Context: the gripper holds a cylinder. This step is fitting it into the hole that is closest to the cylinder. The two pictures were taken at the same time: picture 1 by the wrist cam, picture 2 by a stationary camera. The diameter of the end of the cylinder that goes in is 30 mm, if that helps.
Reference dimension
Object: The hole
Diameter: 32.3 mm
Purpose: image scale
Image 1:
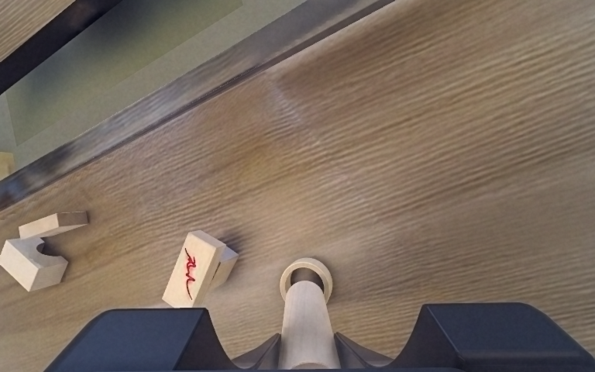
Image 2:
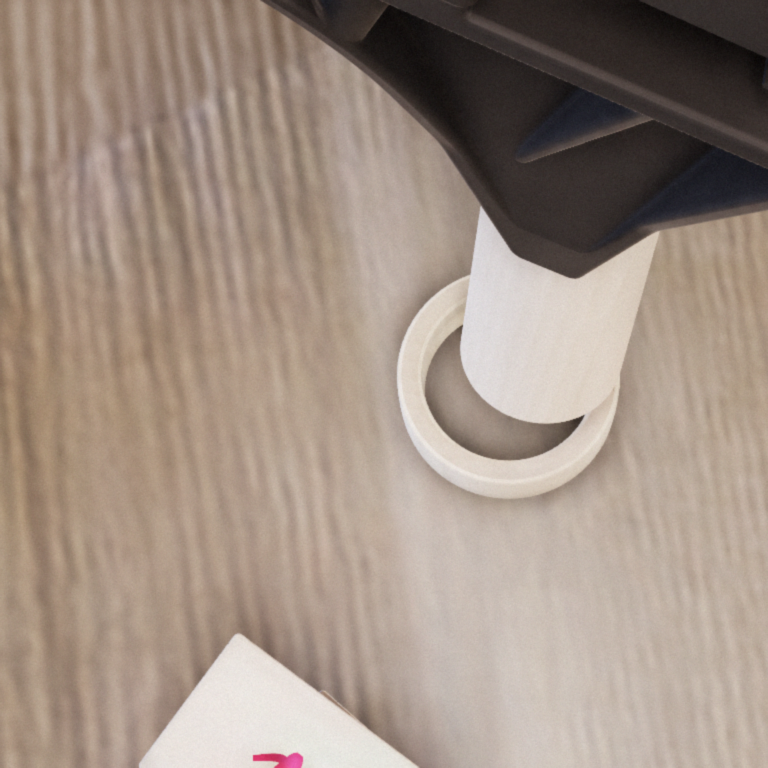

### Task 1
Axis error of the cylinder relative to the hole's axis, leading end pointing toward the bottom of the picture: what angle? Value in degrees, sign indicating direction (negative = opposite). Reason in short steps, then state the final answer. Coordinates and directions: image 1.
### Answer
Leading end at (305, 300)
50 mm back along its center line: (307, 338)
If it were straight, that would be at (284, 333)
The difference has a component of 3.3 px toward the bottom of the picture
At about 1.77 px/mm, that's 3.3 / 1.77 = 1.9 mm
Its back end leans asin(1.9 / 50) = 2° that way, so its leading end points toward the top of the picture
Answer: -2
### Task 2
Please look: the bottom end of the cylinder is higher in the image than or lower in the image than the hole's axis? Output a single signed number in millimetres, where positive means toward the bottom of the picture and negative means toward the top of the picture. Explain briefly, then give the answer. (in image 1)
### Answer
Leading end at (305, 300), hole at (304, 288)
Gap along the axis ≈ 9.4 mm
Pushed straight in, it lands at (307, 295)
Its miss has a component of 7.0 px toward the bottom of the picture
Scale that way ≈ 1.26 px/mm
Offset = 7.0 / 1.26 = 5.6 mm
Answer: +5.6
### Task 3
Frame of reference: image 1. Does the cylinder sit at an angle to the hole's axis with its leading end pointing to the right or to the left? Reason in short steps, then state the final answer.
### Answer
Leading end at (305, 300)
50 mm back along its center line: (307, 338)
If it were straight, that would be at (284, 333)
The difference has a component of 22.3 px to the right
At about 1.68 px/mm, that's 22.3 / 1.68 = 13.3 mm
Its back end leans asin(13.3 / 50) = 15° that way, so its leading end points to the left
Answer: Left
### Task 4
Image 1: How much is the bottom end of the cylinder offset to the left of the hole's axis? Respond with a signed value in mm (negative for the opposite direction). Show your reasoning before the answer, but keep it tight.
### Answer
Leading end at (305, 300), hole at (304, 288)
Gap along the axis ≈ 9.4 mm
Pushed straight in, it lands at (307, 295)
Its miss has a component of 3.8 px to the right
Scale that way ≈ 1.21 px/mm
Offset = 3.8 / 1.21 = 3.1 mm
Answer: -3.1
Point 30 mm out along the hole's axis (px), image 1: (293, 303)
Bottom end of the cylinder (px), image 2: (541, 351)
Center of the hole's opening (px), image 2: (507, 374)
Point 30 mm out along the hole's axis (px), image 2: (508, 332)
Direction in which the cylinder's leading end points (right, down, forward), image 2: [-0.05, 0.48, 0.88]
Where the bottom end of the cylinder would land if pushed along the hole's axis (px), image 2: (540, 364)
